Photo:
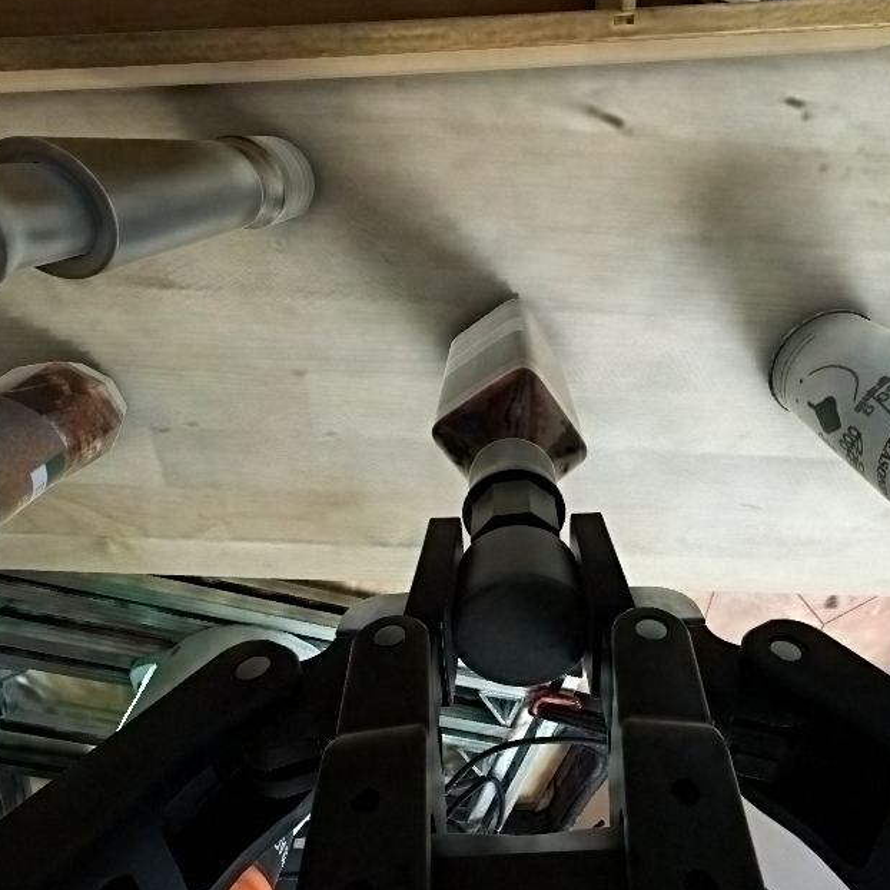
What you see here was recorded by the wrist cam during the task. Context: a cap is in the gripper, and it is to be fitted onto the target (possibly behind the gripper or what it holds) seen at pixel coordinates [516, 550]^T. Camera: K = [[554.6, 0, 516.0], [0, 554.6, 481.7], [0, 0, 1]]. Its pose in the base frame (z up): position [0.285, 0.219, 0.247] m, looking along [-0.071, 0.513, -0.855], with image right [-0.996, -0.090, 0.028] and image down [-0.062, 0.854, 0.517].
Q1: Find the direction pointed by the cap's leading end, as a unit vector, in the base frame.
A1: [-0.02, 0.09, -1.00]

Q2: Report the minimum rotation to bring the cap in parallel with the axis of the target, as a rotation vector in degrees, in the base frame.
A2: [-5, -1, 0]

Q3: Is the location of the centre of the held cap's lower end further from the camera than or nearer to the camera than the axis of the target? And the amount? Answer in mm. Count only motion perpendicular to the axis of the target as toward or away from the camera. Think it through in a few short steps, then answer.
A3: Leading end at (518, 578), target at (516, 550)
Gap along the axis ≈ 10.1 mm
Pushed straight on, it lands at (517, 549)
Its miss has a component of 0.5 px nearer to the camera
Scale that way ≈ 3.4 px/mm
Offset = 0.5 / 3.4 = 0.1 mm
Answer: nearer, 0.1 mm

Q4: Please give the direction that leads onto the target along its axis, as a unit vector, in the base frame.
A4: [0.00, 0.00, -1.00]

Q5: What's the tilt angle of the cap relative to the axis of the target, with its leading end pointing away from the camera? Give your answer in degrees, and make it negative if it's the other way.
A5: 5

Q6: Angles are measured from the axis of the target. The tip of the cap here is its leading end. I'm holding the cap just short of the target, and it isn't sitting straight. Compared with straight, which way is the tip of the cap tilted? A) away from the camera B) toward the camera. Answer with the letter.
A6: A
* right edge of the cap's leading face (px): (580, 575)
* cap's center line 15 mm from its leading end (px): (520, 624)
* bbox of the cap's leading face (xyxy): [456, 525, 579, 626]
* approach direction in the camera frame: [-0.03, -0.52, 0.86]
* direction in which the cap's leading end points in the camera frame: [-0.02, -0.44, 0.90]
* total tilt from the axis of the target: 5°
